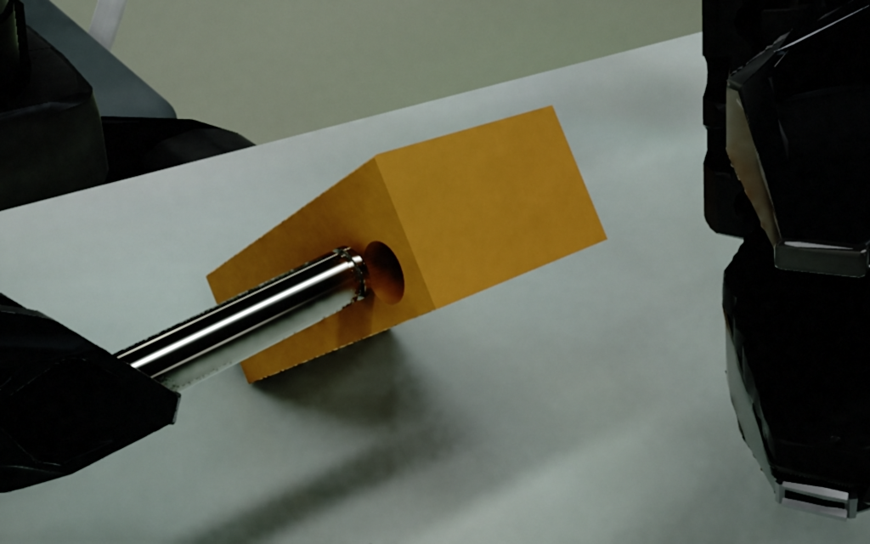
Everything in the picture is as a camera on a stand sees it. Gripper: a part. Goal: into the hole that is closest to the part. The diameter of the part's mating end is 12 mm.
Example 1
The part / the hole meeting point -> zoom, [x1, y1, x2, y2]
[90, 140, 430, 480]
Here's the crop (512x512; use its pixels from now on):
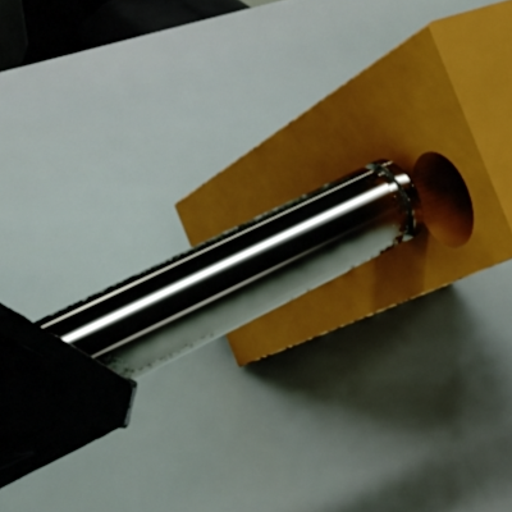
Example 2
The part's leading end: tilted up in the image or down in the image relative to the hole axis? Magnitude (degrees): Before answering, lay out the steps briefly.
Leading end at (399, 196)
30 mm back along its center line: (217, 285)
If it were straight, that would be at (212, 263)
The difference has a component of 22.7 px down in the image
At about 7.67 px/mm, that's 22.7 / 7.67 = 3.0 mm
Its back end leans asin(3.0 / 30) = 6° that way, so its leading end points up in the image
=> up, 6°
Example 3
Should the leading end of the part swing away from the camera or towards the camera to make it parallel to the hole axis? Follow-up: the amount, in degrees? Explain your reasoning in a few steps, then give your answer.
If it were straight, the part would be seen about 59° from end-on
It's seen about 62° from end-on
Its back end leans 62 - 59 = 3° away from the camera, so its leading end points towards the camera
=> away, 3°
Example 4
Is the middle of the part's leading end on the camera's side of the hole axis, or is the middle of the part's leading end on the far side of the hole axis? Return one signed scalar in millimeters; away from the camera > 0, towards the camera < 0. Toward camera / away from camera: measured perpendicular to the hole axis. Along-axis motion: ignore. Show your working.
Leading end at (399, 196), hole at (442, 200)
Gap along the axis ≈ 0.8 mm
Pushed straight in, it lands at (404, 194)
Its miss has a component of 34.0 px away from the camera
Scale that way ≈ 3.76 px/mm
Offset = 34.0 / 3.76 = 9.0 mm
=> 9.0
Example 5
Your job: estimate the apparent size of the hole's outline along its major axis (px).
101 px
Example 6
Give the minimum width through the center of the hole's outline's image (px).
54 px
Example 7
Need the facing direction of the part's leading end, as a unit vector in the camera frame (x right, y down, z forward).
[0.75, -0.39, 0.53]
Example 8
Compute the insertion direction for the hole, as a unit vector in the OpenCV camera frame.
[0.77, -0.29, 0.57]
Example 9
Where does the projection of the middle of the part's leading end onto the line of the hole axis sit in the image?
(437, 201)
